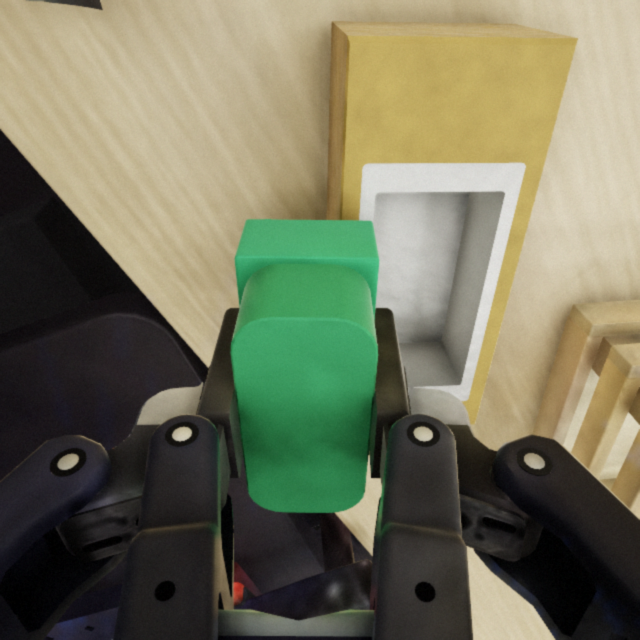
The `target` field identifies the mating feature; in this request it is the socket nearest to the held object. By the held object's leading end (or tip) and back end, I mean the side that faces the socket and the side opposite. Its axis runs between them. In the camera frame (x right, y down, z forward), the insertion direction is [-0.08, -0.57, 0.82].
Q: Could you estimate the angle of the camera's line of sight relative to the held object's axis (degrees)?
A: 36
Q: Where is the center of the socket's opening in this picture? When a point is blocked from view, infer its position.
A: [424, 301]
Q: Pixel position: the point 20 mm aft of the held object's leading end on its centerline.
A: [307, 372]
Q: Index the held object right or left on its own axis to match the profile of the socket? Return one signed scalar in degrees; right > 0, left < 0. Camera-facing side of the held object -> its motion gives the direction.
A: 1
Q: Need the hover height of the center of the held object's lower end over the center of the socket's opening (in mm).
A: 4.4
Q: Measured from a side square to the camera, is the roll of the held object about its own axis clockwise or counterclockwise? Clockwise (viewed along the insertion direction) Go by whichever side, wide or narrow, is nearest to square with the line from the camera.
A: counterclockwise
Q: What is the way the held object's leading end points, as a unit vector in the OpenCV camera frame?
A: [0.01, -0.59, 0.81]
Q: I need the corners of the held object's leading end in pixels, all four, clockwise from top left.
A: [244, 219], [373, 220], [359, 405], [260, 404]
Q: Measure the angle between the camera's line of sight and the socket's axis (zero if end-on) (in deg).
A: 36
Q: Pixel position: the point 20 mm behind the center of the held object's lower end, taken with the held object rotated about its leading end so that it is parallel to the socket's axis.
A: [314, 371]
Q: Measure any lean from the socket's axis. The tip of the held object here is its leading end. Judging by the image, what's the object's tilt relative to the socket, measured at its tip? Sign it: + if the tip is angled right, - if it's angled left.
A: 5°
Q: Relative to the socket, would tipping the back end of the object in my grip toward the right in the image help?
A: Yes
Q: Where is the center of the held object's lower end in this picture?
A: [309, 324]
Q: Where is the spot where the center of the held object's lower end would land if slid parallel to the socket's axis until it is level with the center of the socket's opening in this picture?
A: [308, 315]
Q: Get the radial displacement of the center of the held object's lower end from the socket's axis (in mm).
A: 33.1
